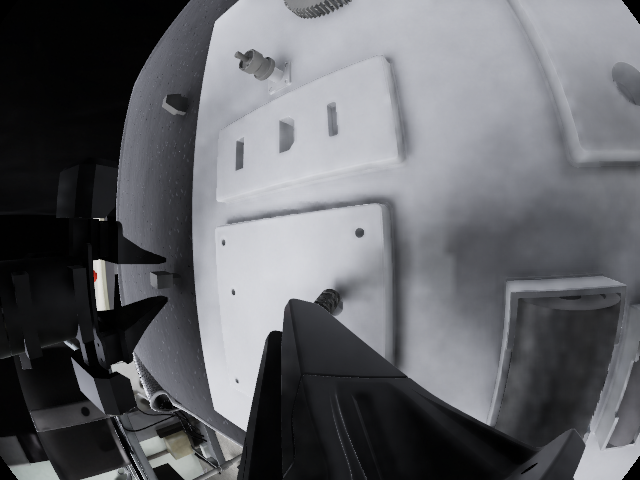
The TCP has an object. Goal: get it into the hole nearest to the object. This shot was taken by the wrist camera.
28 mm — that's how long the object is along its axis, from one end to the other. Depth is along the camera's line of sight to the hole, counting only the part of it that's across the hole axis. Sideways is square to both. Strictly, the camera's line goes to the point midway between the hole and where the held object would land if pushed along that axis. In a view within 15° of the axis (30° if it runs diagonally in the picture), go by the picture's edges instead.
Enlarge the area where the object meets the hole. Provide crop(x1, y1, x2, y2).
crop(300, 260, 400, 360)
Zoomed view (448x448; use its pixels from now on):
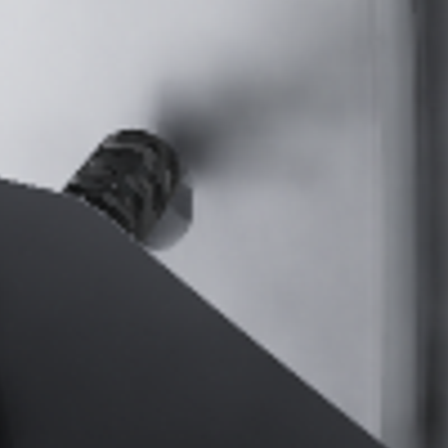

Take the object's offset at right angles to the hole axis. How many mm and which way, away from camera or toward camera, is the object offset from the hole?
2 mm toward the camera.

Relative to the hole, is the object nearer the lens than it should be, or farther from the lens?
Nearer

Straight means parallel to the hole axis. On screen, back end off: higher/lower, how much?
Lower, 18.1°
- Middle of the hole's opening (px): x=150, y=202
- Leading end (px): x=138, y=168
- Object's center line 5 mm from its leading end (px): x=119, y=193
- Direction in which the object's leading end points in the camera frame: [0.34, -0.24, 0.91]
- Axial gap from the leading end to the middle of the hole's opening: 3 mm
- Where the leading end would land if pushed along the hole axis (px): x=157, y=162
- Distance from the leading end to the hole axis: 4 mm
